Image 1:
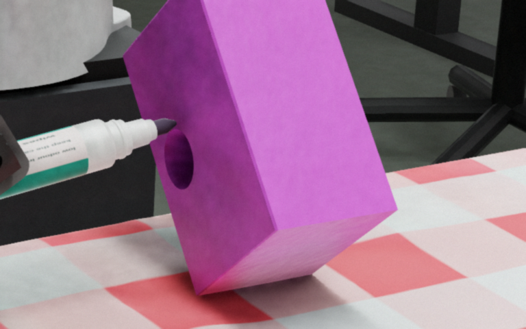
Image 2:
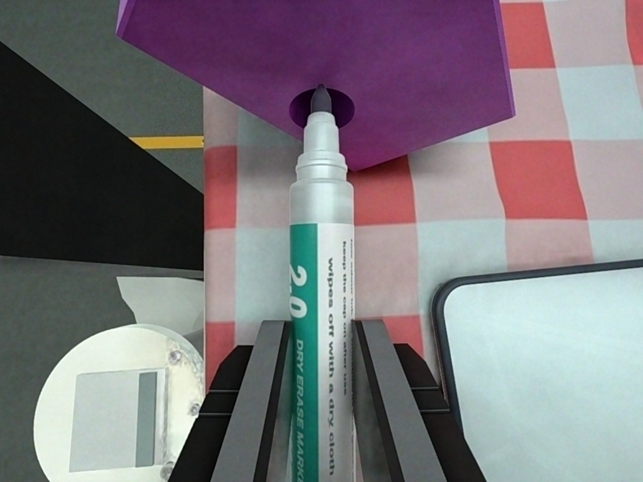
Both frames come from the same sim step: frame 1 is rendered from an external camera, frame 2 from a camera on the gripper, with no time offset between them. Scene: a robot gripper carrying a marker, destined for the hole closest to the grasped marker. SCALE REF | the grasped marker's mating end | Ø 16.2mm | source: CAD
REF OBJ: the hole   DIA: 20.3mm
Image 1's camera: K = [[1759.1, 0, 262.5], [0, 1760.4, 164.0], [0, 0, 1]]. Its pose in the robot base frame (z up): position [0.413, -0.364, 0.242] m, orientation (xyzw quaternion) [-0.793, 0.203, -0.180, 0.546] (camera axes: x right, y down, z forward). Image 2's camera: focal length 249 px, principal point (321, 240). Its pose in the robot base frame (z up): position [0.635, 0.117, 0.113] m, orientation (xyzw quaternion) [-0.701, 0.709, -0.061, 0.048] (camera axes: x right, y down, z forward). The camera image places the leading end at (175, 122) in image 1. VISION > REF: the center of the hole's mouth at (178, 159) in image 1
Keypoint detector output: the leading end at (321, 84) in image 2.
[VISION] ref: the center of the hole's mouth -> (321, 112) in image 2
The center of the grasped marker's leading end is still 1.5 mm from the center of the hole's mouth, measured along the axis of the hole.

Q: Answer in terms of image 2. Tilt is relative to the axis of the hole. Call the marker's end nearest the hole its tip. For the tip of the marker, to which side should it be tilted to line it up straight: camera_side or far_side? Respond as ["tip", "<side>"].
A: ["tip", "far_side"]
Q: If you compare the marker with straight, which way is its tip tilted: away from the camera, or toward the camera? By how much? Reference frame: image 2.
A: Toward the camera, 8 degrees
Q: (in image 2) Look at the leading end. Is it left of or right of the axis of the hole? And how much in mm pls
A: Left, 0.1 mm
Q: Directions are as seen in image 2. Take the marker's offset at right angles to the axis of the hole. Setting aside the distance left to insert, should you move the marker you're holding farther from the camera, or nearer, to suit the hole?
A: Farther
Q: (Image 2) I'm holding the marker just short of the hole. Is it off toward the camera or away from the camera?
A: It's off toward the camera.
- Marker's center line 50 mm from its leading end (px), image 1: (37, 161)
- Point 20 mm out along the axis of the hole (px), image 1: (125, 166)
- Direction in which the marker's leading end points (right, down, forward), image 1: [0.86, -0.26, 0.45]
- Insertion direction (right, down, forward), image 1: [0.85, -0.13, 0.51]
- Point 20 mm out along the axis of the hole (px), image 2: (322, 174)
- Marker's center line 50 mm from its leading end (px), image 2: (322, 280)
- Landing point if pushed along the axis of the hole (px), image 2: (320, 79)
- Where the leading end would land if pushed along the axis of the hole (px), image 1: (179, 122)
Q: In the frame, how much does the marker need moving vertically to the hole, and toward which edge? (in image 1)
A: 12.2 mm, toward the bottom edge
